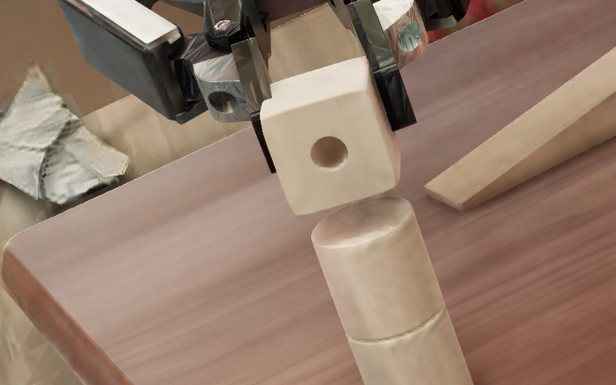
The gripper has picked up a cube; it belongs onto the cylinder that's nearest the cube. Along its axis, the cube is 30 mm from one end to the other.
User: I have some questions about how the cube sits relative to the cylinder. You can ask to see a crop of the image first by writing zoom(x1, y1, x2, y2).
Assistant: zoom(210, 50, 450, 290)
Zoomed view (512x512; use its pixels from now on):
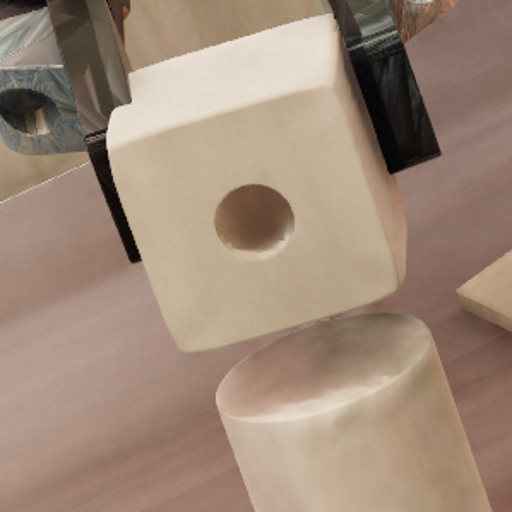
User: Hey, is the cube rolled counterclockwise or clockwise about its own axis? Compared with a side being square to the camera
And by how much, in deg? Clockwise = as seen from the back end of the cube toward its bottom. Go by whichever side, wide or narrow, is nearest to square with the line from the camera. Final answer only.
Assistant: 9° clockwise
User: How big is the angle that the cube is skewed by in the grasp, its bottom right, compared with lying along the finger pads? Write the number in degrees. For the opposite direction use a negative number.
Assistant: 0
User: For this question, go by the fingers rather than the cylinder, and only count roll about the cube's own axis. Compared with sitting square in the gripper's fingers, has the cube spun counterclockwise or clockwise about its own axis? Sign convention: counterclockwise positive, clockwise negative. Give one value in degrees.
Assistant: -8
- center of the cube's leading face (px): [296, 288]
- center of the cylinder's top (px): [321, 363]
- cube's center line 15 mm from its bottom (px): [259, 182]
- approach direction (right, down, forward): [0.32, 0.88, 0.35]
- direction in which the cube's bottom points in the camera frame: [0.32, 0.89, 0.34]
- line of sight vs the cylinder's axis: 68°
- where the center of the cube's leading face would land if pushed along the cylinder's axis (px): [322, 362]
